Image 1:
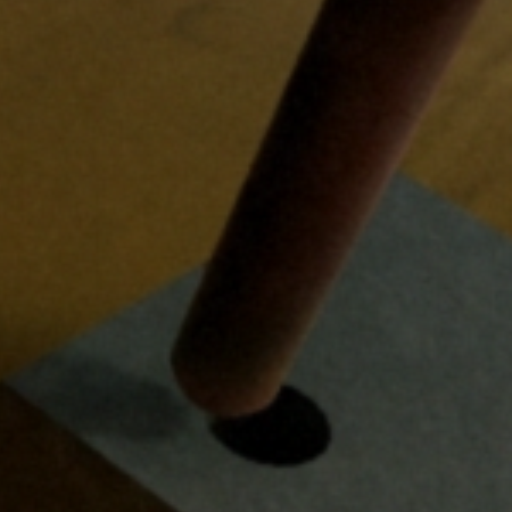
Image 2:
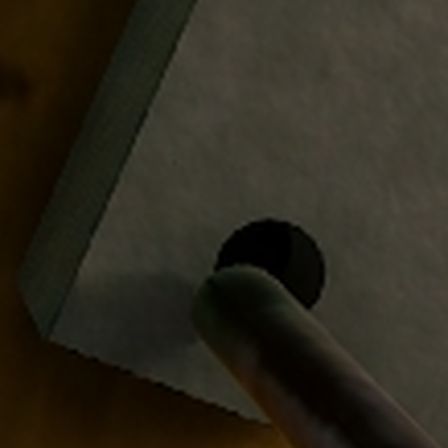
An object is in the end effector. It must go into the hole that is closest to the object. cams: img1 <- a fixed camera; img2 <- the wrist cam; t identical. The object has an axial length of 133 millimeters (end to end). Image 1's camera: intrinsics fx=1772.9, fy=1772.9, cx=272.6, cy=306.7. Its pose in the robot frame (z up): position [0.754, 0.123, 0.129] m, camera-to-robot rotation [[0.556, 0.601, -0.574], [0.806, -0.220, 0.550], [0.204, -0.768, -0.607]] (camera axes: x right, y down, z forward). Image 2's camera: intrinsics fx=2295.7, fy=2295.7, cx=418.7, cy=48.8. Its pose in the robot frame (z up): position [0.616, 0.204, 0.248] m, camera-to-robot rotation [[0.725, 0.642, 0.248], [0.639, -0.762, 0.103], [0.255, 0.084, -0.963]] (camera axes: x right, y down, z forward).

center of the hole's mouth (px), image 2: [270, 273]
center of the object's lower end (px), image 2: [230, 301]
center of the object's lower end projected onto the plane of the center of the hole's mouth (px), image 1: [208, 416]
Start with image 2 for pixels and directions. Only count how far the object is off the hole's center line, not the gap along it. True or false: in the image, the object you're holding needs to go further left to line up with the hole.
False
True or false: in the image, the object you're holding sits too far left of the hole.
True
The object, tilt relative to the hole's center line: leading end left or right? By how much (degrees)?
8° left
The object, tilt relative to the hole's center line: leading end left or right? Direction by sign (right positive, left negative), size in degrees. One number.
-8
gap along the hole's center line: 3.8 mm
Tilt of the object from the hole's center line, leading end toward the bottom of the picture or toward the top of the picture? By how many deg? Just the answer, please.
10° up
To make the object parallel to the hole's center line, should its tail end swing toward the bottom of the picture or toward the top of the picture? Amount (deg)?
10° up
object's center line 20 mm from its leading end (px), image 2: [303, 383]
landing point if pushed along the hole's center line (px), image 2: [223, 293]
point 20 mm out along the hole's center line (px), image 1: [320, 229]
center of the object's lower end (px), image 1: [217, 382]
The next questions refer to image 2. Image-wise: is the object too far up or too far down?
Too far down
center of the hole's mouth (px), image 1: [267, 420]
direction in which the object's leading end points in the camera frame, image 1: [-0.30, 0.60, 0.74]
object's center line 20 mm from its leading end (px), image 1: [292, 225]
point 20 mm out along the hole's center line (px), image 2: [314, 313]
